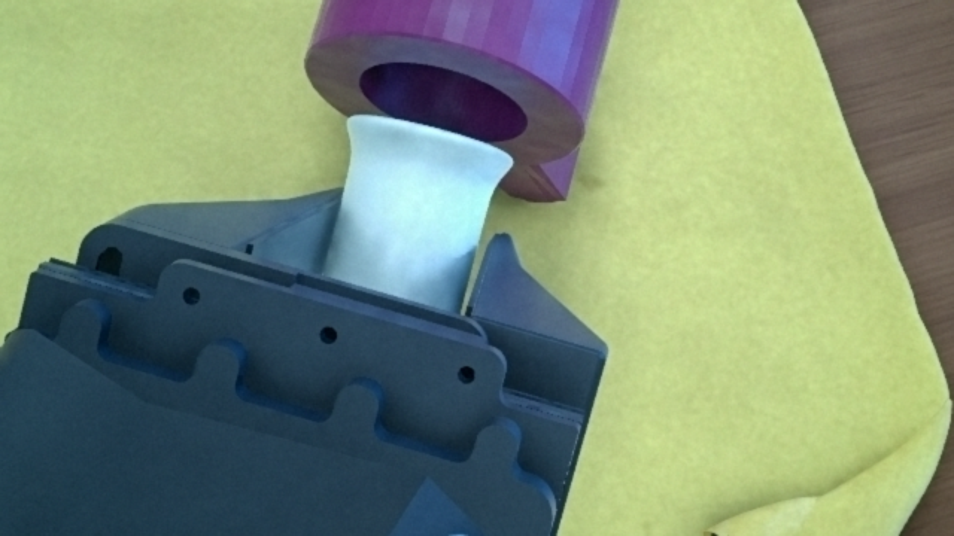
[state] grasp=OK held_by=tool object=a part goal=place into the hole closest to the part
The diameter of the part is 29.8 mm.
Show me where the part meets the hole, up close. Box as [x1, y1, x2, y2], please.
[280, 40, 650, 410]
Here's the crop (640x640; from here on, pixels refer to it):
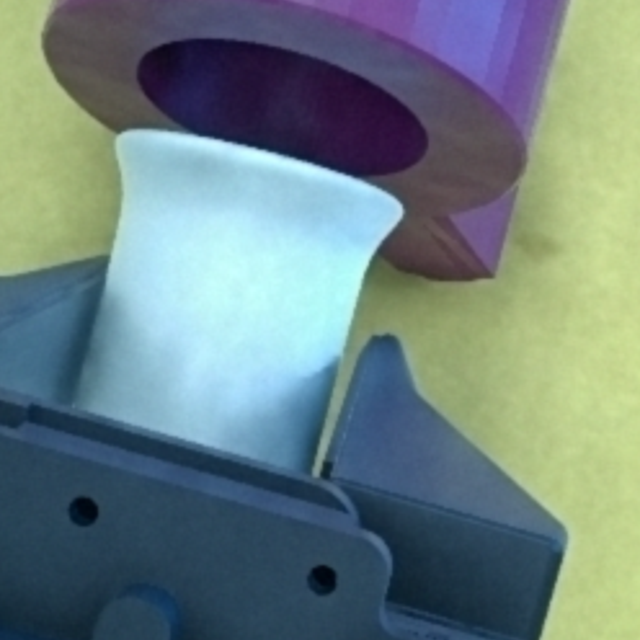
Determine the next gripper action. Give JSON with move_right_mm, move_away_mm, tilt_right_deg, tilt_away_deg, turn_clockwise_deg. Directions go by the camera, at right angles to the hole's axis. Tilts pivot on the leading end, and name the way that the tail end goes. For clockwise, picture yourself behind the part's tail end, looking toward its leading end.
{"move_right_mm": 0.3, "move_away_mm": -0.4, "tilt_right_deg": -2, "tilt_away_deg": -15, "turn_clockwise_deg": 0}
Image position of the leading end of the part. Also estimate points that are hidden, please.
(262, 167)
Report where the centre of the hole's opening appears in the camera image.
(282, 109)
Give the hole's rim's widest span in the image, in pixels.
302
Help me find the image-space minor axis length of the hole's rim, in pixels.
115
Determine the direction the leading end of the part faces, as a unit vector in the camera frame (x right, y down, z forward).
[0.24, -0.97, 0.07]
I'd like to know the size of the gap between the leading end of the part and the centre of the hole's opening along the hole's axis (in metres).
0.0064
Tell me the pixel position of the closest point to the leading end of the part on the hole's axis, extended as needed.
(265, 166)
